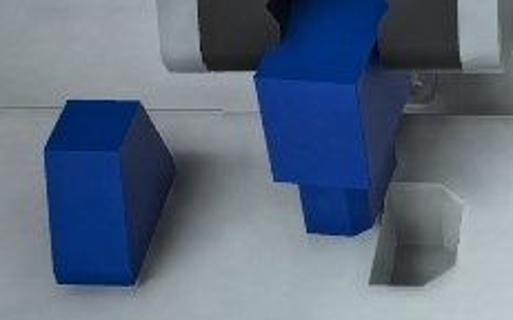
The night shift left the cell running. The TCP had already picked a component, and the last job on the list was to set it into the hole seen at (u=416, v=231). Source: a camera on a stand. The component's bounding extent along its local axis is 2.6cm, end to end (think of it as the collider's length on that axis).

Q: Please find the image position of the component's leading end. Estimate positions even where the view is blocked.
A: (355, 192)
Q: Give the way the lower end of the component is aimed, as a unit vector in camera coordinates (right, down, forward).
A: [0.00, 0.79, 0.61]
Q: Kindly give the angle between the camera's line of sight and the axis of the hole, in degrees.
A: 47°
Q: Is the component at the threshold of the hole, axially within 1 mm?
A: yes
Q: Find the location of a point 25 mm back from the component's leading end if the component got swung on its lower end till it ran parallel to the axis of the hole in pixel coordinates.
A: (334, 37)
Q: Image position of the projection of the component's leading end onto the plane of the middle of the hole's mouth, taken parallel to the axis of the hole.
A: (355, 195)
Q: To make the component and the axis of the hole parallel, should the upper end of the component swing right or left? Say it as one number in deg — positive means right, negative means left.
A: 1
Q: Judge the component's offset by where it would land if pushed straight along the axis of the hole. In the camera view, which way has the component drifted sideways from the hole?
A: To the left
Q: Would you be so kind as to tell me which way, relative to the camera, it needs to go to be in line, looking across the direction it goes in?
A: Toward the camera
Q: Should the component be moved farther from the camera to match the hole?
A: No
